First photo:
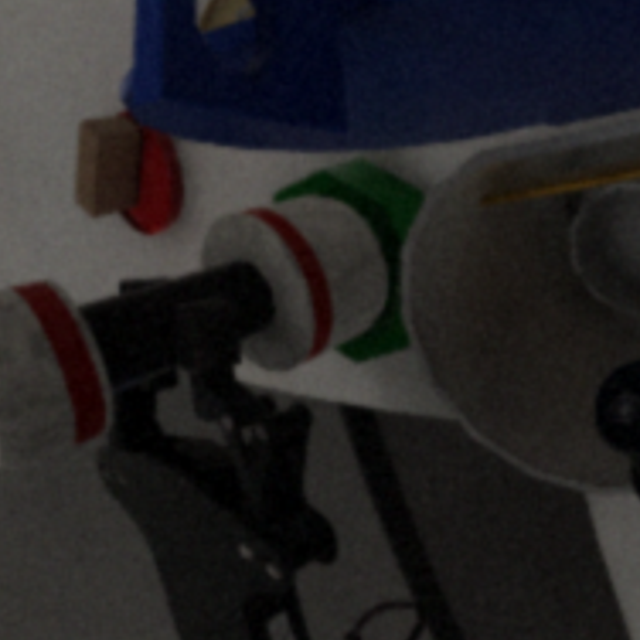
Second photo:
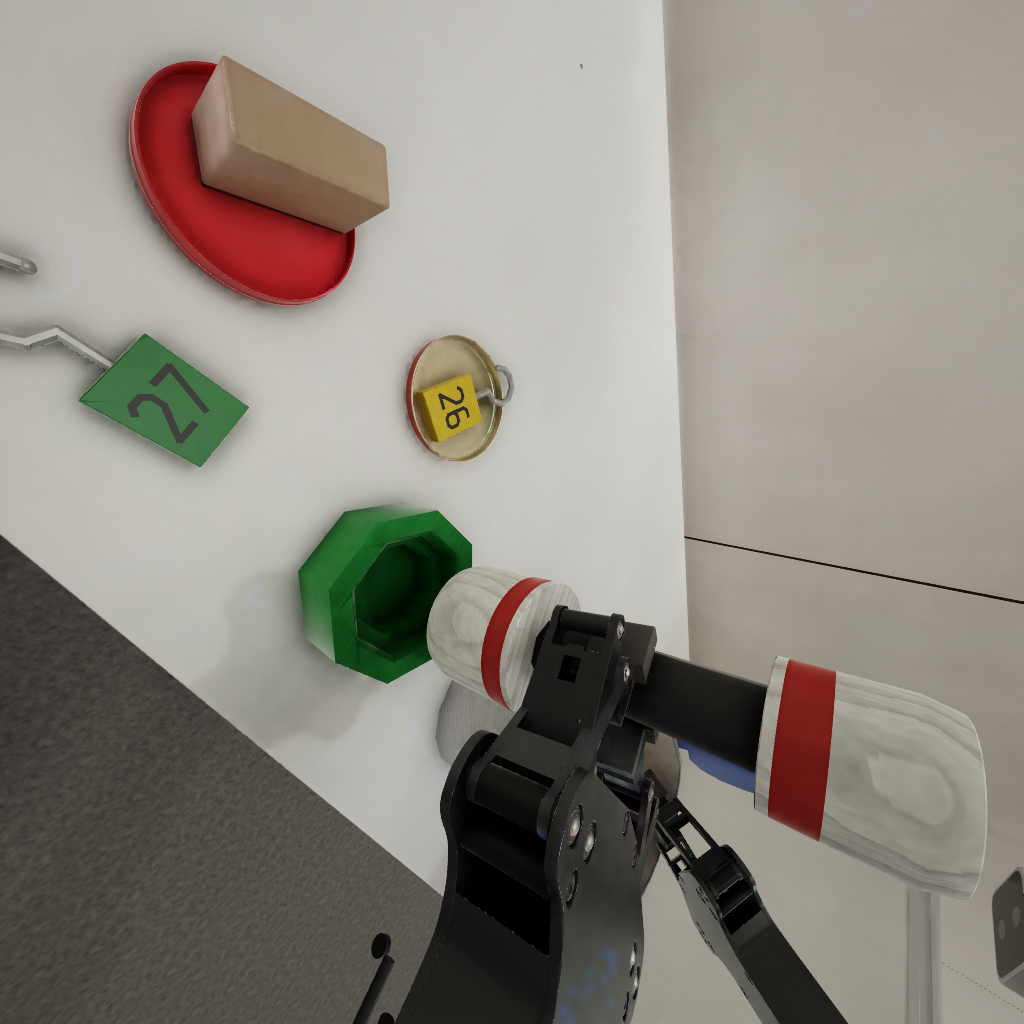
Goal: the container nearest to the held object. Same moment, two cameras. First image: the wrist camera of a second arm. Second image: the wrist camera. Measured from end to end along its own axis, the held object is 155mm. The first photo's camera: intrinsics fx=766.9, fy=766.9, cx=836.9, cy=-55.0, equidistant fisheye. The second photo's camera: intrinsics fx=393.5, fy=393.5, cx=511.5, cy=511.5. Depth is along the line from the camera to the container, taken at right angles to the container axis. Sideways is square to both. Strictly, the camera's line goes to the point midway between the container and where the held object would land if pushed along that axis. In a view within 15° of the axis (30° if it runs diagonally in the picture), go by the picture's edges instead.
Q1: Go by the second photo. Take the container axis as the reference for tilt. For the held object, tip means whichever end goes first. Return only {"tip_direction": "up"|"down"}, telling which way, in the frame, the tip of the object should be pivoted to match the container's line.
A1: {"tip_direction": "up"}
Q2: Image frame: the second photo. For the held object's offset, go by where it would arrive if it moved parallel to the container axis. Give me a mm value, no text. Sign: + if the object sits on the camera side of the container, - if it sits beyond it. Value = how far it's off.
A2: -19.6
